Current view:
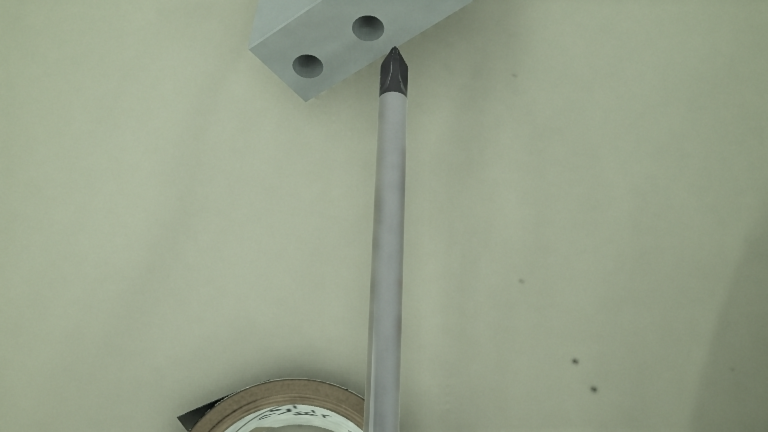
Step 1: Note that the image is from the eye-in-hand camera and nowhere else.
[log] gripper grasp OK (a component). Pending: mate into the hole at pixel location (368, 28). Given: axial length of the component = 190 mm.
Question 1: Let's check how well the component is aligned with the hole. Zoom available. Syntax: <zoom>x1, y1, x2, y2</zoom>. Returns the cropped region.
<zoom>220, 0, 500, 280</zoom>
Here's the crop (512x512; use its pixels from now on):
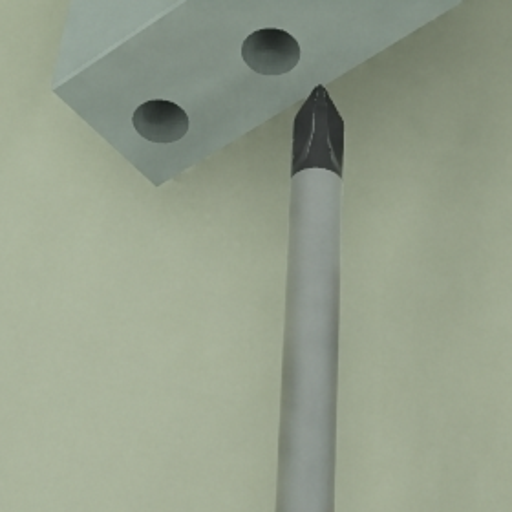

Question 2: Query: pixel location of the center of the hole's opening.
(270, 52)

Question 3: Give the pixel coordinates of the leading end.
(319, 88)

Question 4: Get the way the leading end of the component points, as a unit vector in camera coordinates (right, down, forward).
[0.04, -0.86, 0.52]

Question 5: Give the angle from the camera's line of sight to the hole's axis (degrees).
36

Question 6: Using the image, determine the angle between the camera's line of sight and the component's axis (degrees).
49

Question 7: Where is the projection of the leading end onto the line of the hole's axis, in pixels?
(265, 107)

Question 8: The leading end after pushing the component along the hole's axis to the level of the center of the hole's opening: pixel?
(322, 33)

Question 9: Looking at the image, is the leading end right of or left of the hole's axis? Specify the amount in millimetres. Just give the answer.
5.1 mm right

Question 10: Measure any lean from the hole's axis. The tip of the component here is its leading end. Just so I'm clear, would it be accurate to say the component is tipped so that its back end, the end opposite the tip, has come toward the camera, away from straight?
No

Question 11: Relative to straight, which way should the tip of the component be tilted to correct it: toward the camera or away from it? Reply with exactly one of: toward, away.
away

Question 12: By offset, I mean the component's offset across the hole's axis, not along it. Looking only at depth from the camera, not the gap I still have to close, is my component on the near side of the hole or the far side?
It's on the near side.

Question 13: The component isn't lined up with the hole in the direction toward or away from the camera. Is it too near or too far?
Too near
